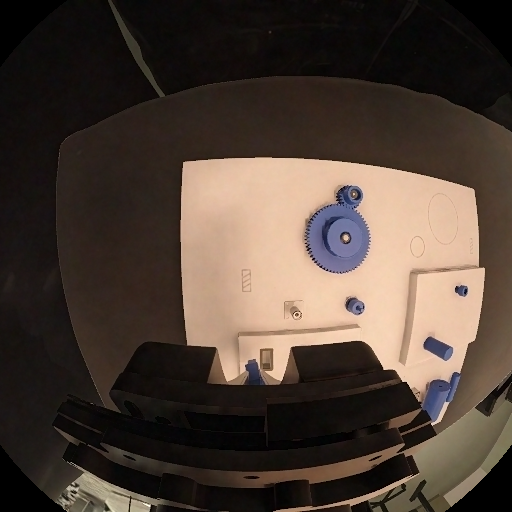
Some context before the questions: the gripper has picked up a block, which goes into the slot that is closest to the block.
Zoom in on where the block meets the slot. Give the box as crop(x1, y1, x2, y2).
crop(190, 320, 290, 420)
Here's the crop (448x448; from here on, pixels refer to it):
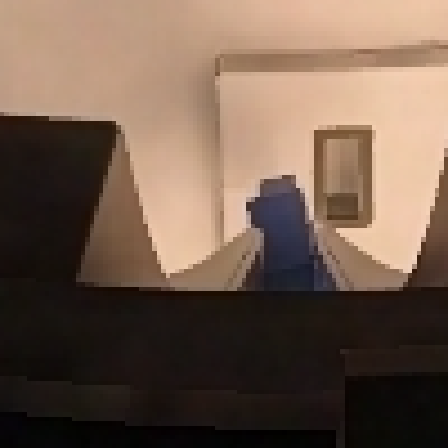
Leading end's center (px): (288, 220)
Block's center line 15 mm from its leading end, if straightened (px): (289, 265)
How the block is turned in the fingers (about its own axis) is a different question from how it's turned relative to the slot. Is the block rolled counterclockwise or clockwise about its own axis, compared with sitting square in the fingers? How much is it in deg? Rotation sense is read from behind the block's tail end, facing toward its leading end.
14° counterclockwise
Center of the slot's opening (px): (343, 179)
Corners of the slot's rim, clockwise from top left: (324, 138), (361, 137), (361, 218), (325, 219)
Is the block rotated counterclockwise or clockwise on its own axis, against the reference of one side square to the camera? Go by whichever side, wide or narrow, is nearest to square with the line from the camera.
Counterclockwise
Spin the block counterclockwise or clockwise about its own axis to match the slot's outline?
Clockwise
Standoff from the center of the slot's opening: 26 mm
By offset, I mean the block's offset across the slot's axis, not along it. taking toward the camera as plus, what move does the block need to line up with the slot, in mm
-7 mm
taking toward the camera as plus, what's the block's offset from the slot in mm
+7 mm
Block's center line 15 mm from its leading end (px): (290, 260)
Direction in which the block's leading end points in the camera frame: [-0.02, 0.04, 1.00]
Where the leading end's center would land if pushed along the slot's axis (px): (287, 155)
